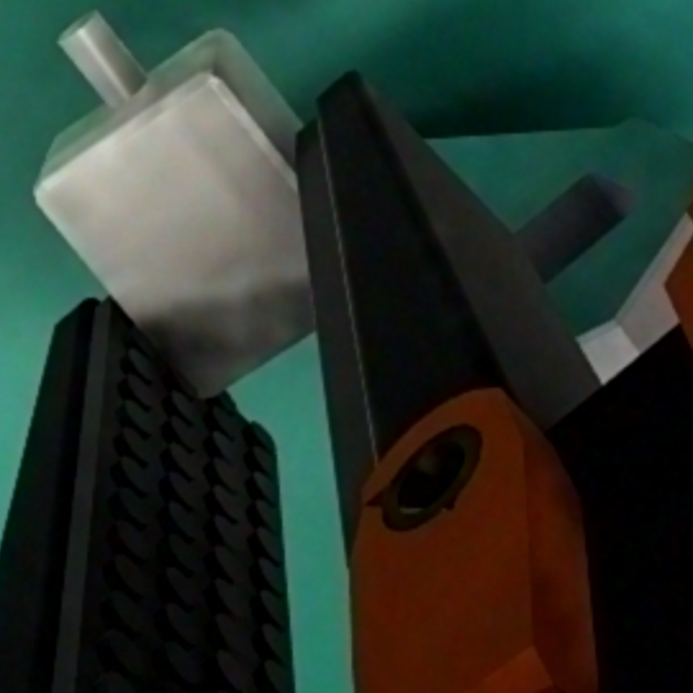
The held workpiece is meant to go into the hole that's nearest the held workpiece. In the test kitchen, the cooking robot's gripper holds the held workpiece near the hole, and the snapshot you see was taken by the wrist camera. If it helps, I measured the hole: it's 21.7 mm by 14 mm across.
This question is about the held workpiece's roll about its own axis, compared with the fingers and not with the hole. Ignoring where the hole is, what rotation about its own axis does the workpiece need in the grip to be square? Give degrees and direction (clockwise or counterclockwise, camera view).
5° counterclockwise
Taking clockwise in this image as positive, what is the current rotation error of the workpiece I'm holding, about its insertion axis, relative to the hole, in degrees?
+19°
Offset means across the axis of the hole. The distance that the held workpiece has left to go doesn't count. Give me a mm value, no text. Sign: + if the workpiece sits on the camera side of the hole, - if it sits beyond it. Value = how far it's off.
16
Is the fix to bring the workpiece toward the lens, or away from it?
Away from the lens, 16 mm.
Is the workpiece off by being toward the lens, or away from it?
Toward the lens, 16 mm.
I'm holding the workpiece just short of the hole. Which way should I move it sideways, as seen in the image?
Right.
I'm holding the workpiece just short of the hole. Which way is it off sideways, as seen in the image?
Left.
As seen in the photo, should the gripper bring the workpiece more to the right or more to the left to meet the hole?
It should bring it more to the right.
